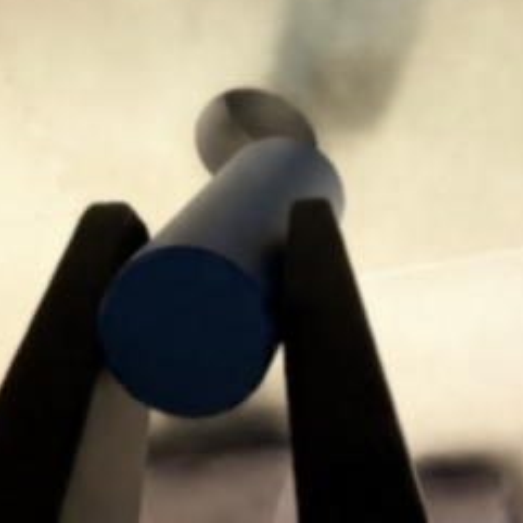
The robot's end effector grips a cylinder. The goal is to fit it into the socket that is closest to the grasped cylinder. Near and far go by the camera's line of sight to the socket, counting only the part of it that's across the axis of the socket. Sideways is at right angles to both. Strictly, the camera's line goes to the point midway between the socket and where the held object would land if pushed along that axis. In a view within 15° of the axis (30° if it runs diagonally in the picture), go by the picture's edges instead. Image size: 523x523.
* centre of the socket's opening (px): [255, 145]
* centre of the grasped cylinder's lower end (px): [282, 198]
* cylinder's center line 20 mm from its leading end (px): [250, 242]
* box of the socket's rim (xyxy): [194, 89, 316, 198]
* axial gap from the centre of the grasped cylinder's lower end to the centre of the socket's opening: 9.6 mm
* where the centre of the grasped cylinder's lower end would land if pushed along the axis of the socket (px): [299, 160]
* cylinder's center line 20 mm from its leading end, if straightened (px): [239, 291]
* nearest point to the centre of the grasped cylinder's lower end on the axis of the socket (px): [235, 182]

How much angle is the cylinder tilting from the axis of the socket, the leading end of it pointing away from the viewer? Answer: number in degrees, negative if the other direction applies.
18
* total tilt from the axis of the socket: 18°
